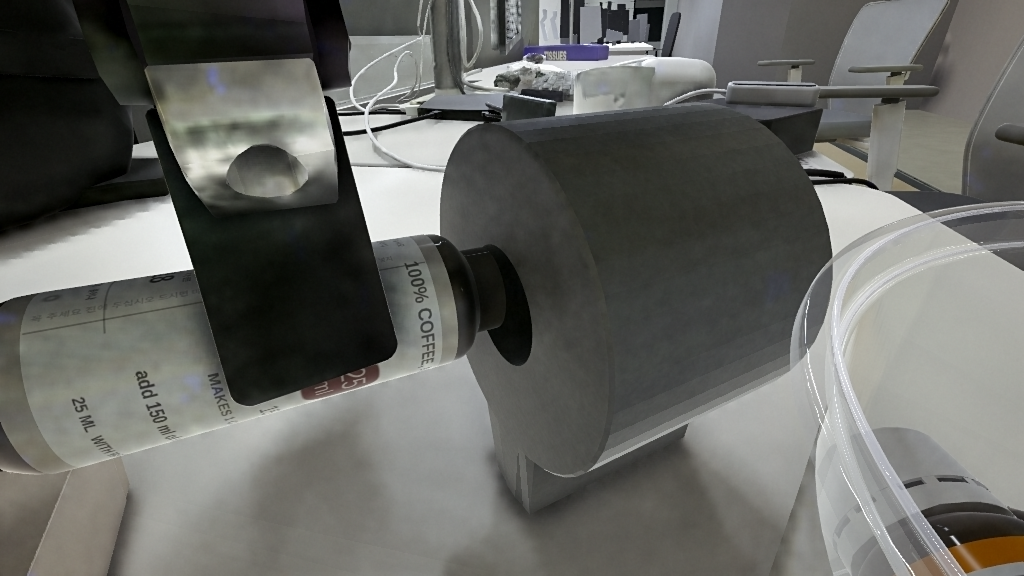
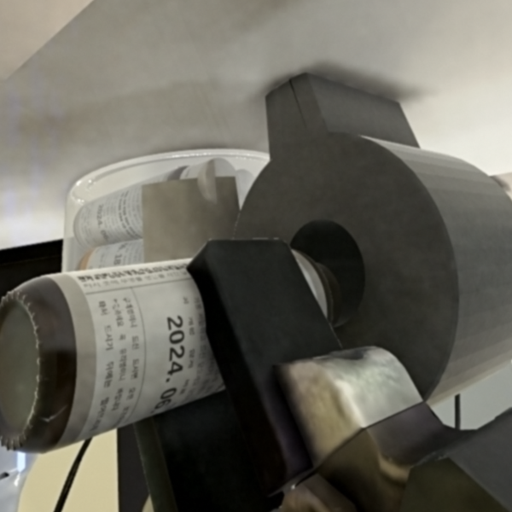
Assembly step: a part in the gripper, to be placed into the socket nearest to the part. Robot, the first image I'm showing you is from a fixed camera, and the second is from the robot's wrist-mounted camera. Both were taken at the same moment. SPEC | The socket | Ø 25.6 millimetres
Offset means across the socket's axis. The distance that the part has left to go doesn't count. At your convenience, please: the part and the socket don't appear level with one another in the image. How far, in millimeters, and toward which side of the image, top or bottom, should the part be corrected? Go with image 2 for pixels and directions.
Toward the top, 5.5 mm
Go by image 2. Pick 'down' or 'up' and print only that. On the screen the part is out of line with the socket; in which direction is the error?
down
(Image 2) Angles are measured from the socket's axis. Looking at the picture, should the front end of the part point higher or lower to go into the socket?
lower
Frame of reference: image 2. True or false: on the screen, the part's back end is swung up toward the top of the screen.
False
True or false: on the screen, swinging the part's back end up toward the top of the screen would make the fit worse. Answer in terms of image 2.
False
